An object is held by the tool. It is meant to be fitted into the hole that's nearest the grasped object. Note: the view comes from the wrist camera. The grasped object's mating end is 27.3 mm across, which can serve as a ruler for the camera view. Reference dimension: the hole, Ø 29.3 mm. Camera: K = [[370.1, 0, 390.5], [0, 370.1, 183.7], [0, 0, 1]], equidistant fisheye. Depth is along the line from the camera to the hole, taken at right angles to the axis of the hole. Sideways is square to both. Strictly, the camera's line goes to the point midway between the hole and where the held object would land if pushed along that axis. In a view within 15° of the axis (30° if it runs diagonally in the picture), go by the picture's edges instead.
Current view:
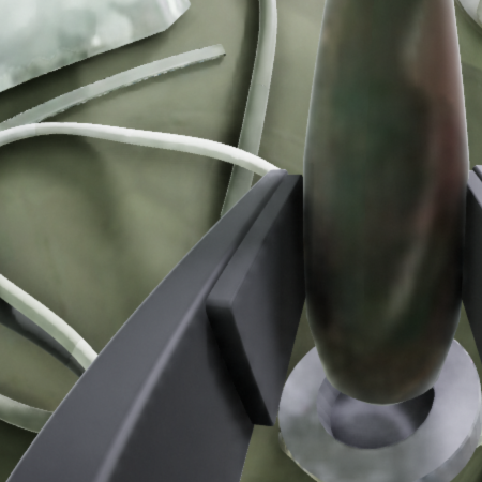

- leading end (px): (381, 389)
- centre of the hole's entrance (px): (373, 394)
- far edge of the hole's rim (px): (354, 353)
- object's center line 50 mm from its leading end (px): (386, 175)
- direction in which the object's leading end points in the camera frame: [-0.03, 0.99, 0.14]
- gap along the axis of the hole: 3 mm
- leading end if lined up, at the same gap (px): (371, 389)
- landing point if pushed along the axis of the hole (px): (384, 394)

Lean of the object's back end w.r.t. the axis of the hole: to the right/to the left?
right

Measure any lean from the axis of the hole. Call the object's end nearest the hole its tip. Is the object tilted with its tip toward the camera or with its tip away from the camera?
It's tilted 13° with its tip toward the camera.

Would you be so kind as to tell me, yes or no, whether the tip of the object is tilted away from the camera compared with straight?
No

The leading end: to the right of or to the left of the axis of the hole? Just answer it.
right

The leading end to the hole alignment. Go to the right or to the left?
left

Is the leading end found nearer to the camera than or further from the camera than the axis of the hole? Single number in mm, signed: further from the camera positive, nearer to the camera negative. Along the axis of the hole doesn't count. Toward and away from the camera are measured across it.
-1

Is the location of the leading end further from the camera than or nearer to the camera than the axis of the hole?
nearer
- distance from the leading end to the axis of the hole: 3 mm
